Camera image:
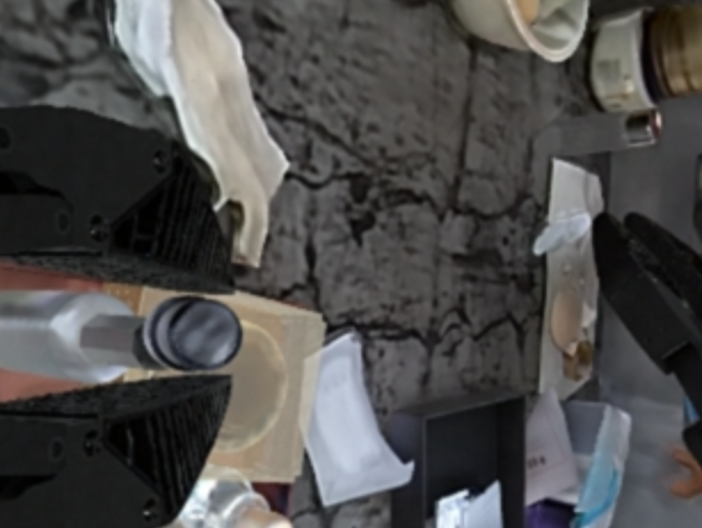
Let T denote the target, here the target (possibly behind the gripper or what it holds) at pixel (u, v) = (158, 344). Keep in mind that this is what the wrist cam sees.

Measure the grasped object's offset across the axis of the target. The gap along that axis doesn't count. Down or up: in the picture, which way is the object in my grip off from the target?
up
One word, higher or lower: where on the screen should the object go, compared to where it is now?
lower
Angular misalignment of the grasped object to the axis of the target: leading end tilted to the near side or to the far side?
far side
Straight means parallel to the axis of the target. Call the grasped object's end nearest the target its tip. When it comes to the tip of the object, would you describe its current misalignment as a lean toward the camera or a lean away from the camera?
Away
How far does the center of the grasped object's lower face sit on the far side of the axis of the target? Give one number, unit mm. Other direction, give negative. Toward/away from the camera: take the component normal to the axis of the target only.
2
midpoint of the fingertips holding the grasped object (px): (217, 334)
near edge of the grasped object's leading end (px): (143, 328)
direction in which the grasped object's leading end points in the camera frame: [-0.50, -0.02, 0.87]
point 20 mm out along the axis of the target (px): (198, 348)
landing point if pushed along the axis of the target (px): (166, 331)
